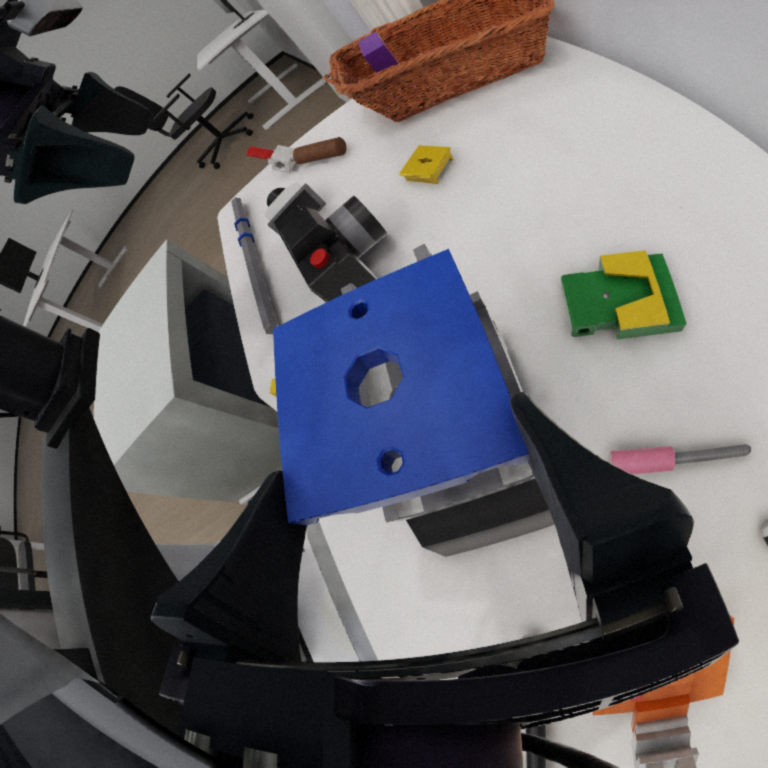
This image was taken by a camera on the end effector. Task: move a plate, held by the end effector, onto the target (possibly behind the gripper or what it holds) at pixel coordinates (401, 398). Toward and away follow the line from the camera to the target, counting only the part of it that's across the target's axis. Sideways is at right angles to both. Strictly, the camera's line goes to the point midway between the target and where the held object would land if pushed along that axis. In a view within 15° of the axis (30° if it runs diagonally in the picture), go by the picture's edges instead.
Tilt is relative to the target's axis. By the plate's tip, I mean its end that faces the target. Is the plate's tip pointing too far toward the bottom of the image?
Yes
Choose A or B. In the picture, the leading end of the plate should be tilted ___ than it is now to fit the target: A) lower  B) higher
B
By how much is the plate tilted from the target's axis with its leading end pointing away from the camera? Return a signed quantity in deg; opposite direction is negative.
+0.7
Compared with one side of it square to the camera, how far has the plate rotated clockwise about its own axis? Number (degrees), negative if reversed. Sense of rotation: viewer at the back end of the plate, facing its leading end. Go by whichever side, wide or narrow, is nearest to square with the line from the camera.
+29.5
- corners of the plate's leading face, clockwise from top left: (287,340), (455,266), (531,460), (306,525)
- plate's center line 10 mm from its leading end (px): (375,379)
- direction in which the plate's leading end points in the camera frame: [0.39, 0.38, 0.84]
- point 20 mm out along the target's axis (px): (379,385)
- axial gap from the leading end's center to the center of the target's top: 14 mm
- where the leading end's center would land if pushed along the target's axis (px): (400,397)
